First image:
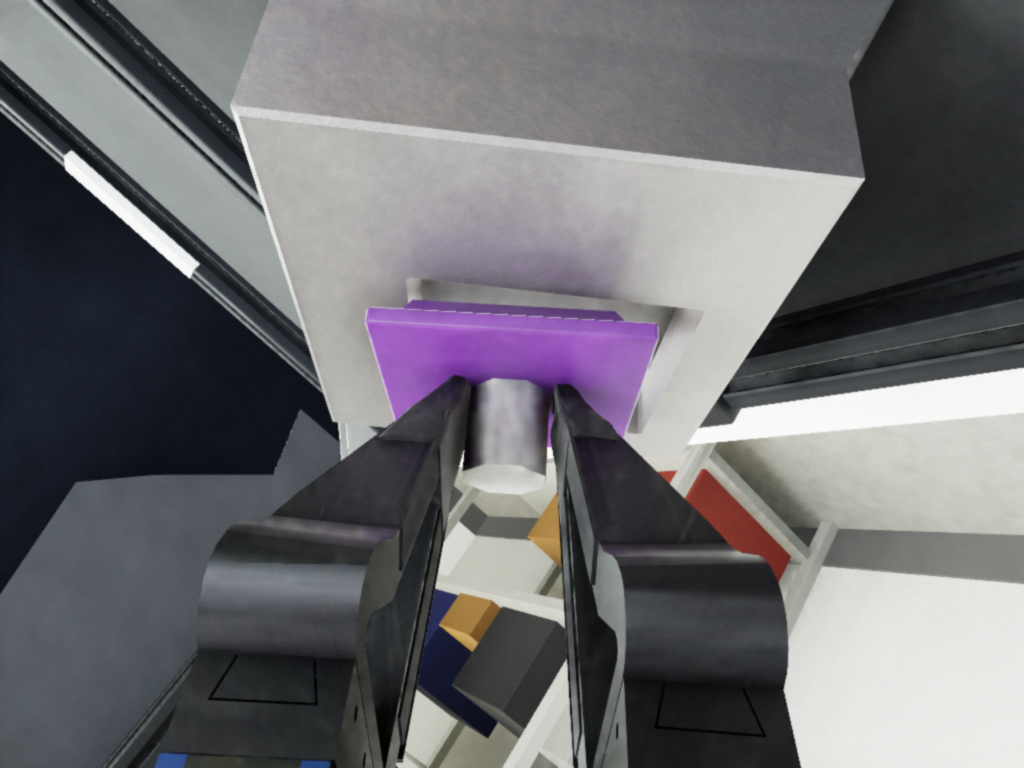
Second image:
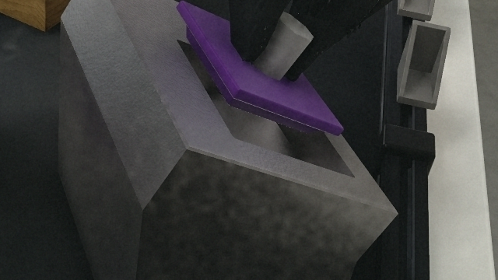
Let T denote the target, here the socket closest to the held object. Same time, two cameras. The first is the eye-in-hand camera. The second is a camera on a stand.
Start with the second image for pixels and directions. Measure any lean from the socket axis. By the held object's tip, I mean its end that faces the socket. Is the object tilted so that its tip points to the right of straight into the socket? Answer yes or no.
no

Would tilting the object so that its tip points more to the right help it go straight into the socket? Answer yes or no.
yes

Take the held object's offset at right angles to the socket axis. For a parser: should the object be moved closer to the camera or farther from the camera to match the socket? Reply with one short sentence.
It should be moved closer to the camera.

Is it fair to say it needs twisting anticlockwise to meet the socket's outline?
No

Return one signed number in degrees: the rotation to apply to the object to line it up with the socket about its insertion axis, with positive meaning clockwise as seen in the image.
3.3

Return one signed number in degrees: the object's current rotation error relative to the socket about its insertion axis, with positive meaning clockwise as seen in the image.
-3.3

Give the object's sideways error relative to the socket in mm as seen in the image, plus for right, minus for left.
-10.0 mm

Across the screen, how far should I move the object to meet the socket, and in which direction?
10.0 mm to the right
